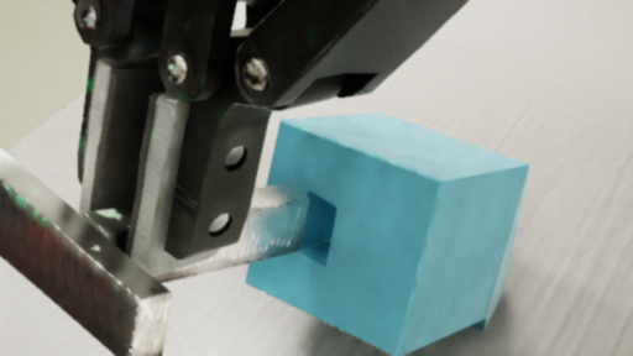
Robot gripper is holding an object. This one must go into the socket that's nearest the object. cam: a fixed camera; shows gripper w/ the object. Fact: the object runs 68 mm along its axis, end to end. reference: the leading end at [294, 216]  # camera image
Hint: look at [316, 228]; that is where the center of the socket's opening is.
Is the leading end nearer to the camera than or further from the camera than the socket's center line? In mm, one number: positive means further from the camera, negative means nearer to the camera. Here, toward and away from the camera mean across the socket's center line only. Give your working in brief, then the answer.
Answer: Leading end at [294, 216], socket at [316, 228]
Gap along the axis ≈ 7.1 mm
Pushed straight in, it lands at [311, 213]
Its miss has a component of 1.8 px further from the camera
Scale that way ≈ 3.43 px/mm
Offset = 1.8 / 3.43 = 0.5 mm
So: 0.5
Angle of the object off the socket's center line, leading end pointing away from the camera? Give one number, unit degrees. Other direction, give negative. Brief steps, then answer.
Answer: If it were straight, the object would be seen about 37° from end-on
It's seen about 43° from end-on
Its rear end leans 43 - 37 = 6° further from the camera, so its leading end points nearer to the camera
So: -6
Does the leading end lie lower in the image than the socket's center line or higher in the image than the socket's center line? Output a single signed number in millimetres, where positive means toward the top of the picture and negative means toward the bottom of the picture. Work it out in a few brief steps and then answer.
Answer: Leading end at [294, 216], socket at [316, 228]
Gap along the axis ≈ 7.1 mm
Pushed straight in, it lands at [311, 213]
Its miss has a component of 16.0 px toward the top of the picture
Scale that way ≈ 4.22 px/mm
Offset = 16.0 / 4.22 = 3.8 mm
So: 3.8
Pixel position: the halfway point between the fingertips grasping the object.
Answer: [149, 243]
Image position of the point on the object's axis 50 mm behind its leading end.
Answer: [124, 246]
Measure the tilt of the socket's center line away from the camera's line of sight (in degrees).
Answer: 36 deg
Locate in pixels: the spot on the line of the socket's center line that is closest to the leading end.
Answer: [299, 232]
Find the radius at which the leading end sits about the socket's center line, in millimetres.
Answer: 3.8 mm
